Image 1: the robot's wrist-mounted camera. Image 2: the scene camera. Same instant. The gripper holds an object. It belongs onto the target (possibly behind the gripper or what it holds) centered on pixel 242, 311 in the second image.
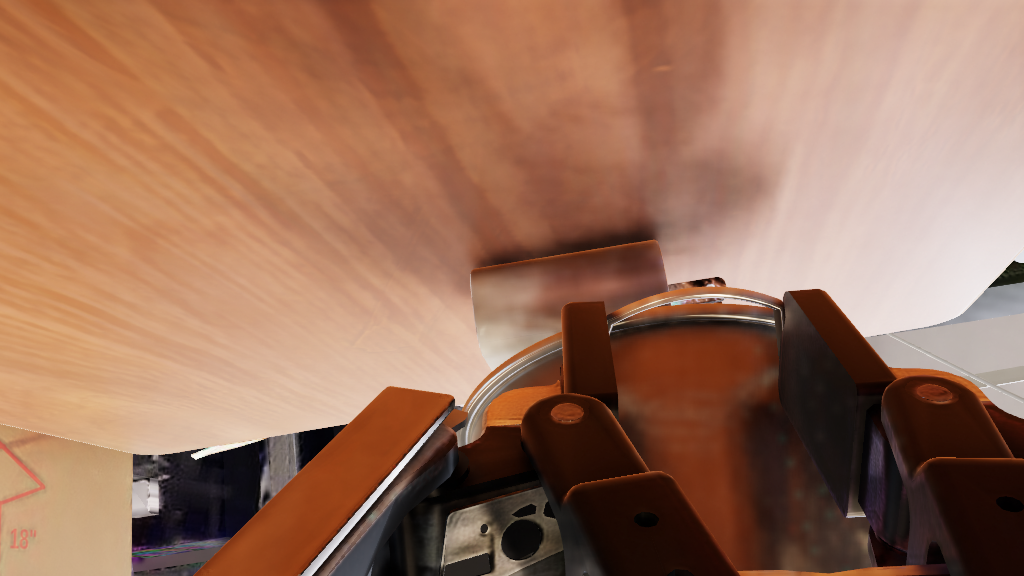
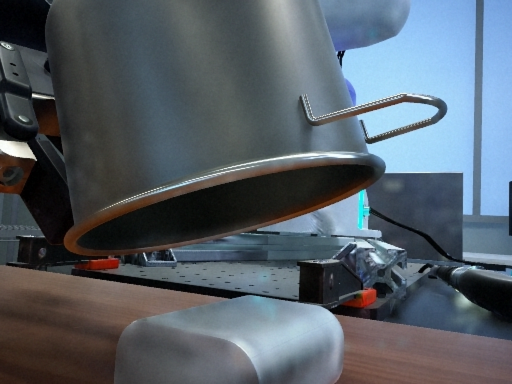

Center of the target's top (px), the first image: [579, 354]
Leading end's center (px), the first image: [664, 425]
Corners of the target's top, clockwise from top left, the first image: [478, 355], [674, 324], [669, 354], [495, 381]
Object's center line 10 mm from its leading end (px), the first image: [671, 465]
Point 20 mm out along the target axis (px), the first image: [591, 431]
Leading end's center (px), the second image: [231, 218]
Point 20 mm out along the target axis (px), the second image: [246, 233]
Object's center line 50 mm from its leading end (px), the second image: [197, 76]
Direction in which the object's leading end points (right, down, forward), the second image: [0.24, 0.95, -0.20]
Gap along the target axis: 23.9 mm
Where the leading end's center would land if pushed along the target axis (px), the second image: [226, 295]
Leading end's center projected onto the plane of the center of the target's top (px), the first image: [647, 327]
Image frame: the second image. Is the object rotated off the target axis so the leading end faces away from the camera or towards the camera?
Towards
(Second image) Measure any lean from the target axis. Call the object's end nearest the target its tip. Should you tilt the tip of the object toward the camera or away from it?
away
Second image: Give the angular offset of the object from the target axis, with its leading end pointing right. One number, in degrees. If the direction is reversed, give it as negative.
17
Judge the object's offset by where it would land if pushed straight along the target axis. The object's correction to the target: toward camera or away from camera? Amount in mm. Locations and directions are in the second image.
Toward camera, 23.6 mm.
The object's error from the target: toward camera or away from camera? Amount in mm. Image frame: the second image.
Away from camera, 23.6 mm.
